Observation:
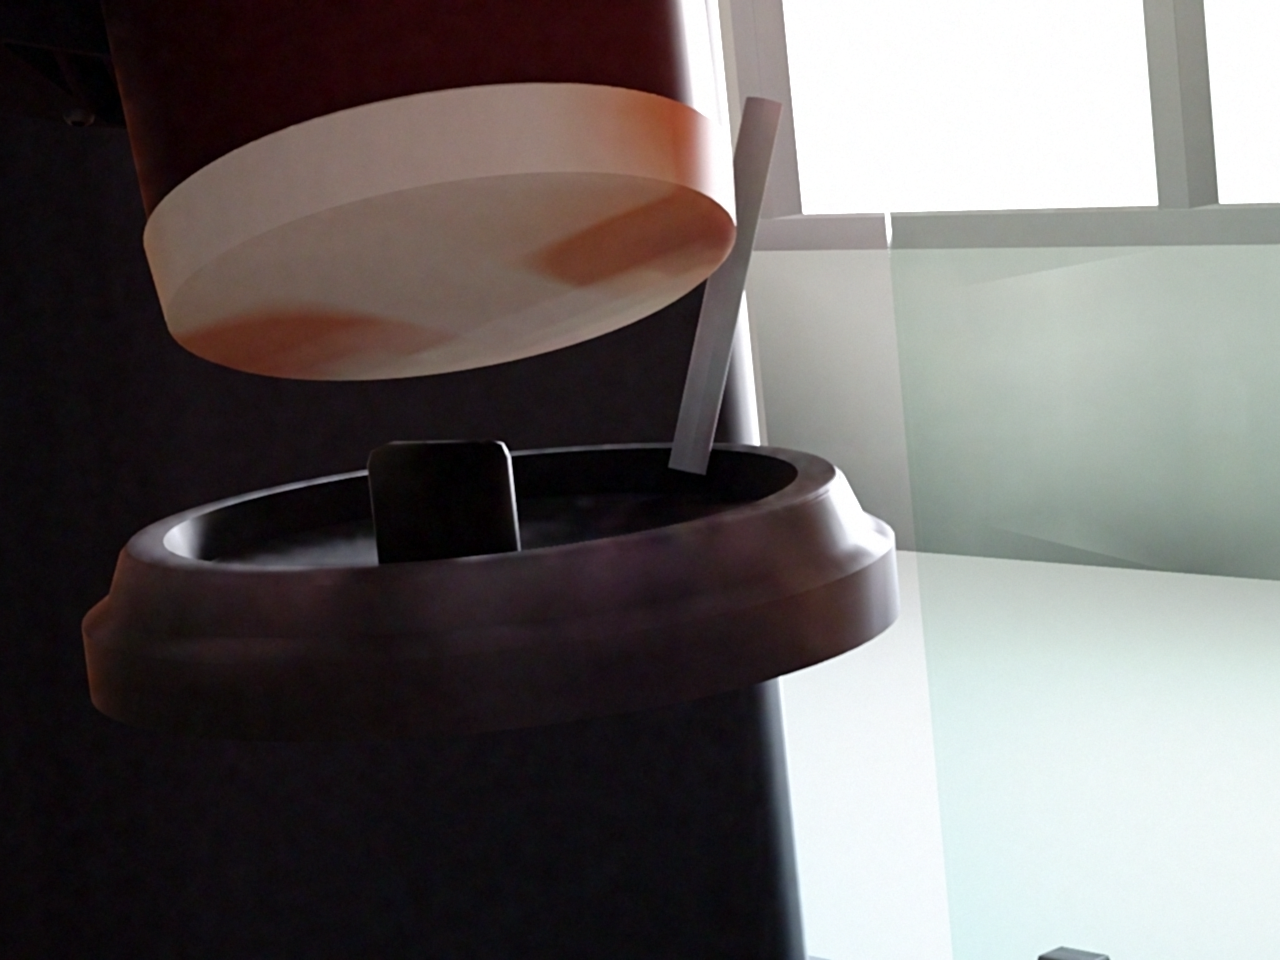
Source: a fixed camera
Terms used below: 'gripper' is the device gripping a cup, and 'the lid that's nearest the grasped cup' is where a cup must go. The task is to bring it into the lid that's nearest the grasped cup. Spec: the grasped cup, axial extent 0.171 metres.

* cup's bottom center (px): [454, 288]
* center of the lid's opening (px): [481, 502]
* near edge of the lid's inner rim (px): [487, 554]
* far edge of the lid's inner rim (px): [476, 459]
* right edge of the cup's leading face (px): [738, 242]
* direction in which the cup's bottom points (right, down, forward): [0.17, 0.95, -0.25]
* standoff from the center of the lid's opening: 24.2 mm
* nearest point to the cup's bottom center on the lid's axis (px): [458, 288]
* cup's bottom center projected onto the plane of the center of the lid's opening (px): [478, 502]
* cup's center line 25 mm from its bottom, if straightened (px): [429, 63]

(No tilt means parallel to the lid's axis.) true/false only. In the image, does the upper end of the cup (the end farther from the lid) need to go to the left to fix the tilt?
false

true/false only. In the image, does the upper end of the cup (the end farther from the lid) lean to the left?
true

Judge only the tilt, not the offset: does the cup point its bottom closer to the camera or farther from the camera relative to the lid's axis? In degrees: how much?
closer, 23.4 deg

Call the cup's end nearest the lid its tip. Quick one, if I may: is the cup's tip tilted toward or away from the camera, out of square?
Toward
